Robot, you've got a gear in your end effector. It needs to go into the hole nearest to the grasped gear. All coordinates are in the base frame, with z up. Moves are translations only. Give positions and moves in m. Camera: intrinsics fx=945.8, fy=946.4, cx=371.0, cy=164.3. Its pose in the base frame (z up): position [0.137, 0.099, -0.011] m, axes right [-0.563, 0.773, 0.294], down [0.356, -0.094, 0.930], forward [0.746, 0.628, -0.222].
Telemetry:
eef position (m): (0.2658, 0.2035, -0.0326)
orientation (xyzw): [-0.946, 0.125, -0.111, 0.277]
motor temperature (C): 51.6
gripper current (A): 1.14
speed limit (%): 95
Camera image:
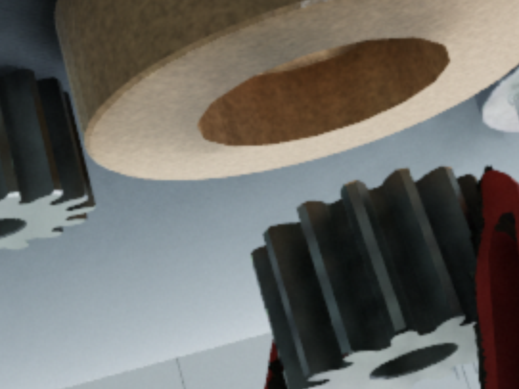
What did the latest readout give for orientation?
[-0.946, 0.125, -0.111, 0.277]
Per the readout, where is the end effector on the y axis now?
0.2035 m
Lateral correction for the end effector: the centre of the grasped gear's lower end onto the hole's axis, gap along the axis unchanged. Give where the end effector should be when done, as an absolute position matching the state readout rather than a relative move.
(0.2658, 0.2032, -0.0326)
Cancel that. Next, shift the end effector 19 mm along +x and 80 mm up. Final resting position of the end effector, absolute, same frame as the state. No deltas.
(0.2848, 0.2035, 0.0474)
